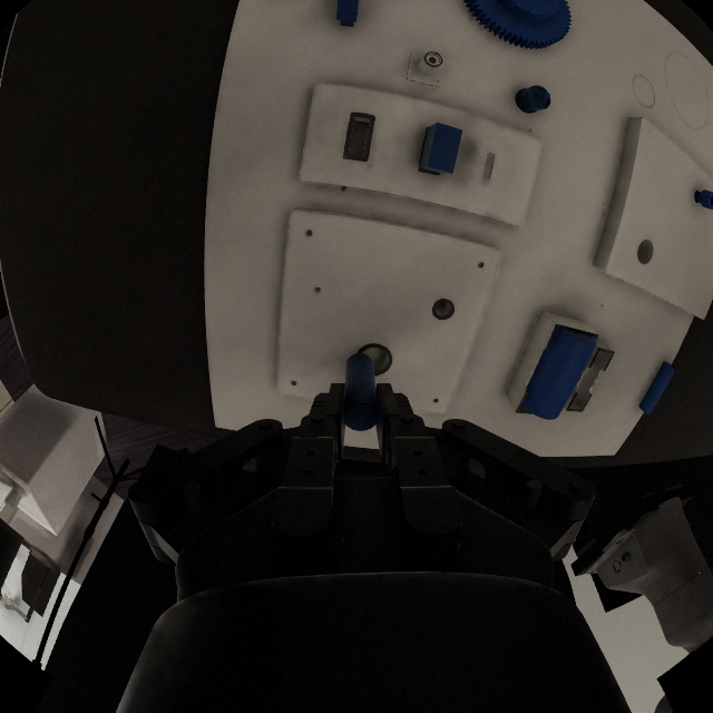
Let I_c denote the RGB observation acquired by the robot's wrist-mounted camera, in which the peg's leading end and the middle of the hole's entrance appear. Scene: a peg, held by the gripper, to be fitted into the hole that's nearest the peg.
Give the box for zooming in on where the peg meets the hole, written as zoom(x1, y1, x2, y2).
zoom(280, 310, 400, 430)
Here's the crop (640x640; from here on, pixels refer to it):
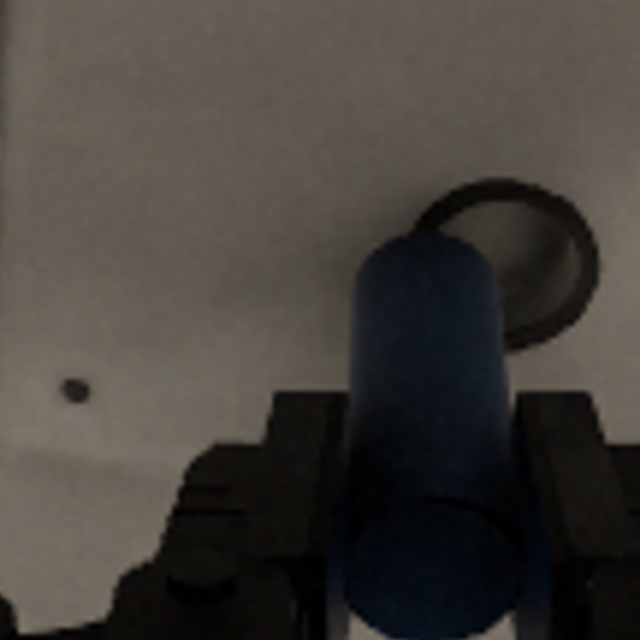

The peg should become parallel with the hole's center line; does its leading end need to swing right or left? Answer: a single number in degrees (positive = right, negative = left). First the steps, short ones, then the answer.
Leading end at [425, 295]
30 mm back along its center line: [429, 447]
If it were straight, that would be at [432, 464]
The difference has a component of 1.5 px left
At about 10.63 px/mm, that's 1.5 / 10.63 = 0.1 mm
Its back end leans asin(0.1 / 30) = 0° that way
Final answer: 0

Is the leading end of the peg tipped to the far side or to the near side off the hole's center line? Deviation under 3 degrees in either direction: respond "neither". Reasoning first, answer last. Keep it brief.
If it were straight, the peg would be seen about 32° from end-on
It's seen about 28° from end-on
Its back end leans 32 - 28 = 4° to the near side, so its leading end points to the far side
Final answer: far side

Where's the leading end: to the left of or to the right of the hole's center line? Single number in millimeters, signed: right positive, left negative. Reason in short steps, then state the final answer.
Leading end at [425, 295], hole at [500, 270]
Gap along the axis ≈ 1.3 mm
Pushed straight in, it lands at [425, 289]
Its miss has a component of 76.8 px left
Scale that way ≈ 9.19 px/mm
Offset = 76.8 / 9.19 = 8.4 mm
Final answer: -8.4

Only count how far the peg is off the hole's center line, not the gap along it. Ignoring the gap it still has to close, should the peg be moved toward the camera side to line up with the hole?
Yes

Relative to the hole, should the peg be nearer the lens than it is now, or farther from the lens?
Nearer
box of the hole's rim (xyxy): [421, 201, 578, 335]
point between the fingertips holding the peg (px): [431, 521]
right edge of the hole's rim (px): [579, 264]
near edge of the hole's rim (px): [496, 201]
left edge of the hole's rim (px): [421, 276]
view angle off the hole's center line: 31 degrees
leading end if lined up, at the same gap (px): [501, 276]
